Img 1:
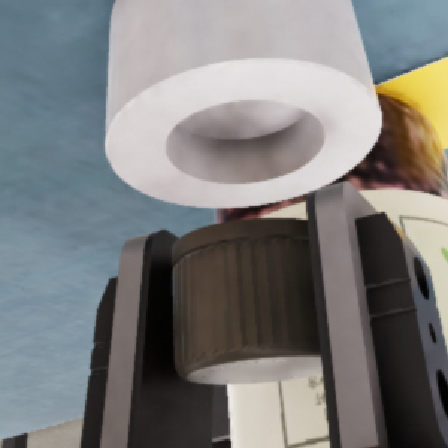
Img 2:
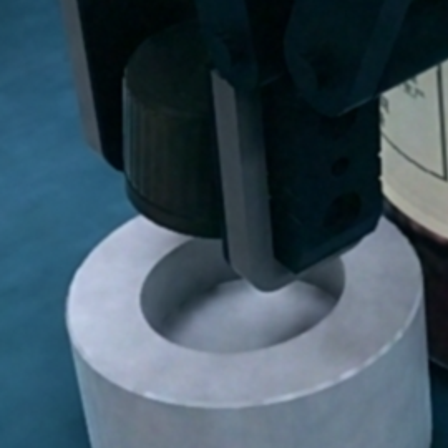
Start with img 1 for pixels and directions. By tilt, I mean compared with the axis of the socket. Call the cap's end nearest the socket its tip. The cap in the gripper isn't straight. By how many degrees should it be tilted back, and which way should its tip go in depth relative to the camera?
7°, tip away from the camera
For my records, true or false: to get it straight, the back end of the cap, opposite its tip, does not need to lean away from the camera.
True
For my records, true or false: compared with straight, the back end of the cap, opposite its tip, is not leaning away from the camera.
False
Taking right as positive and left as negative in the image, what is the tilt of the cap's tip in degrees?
2°
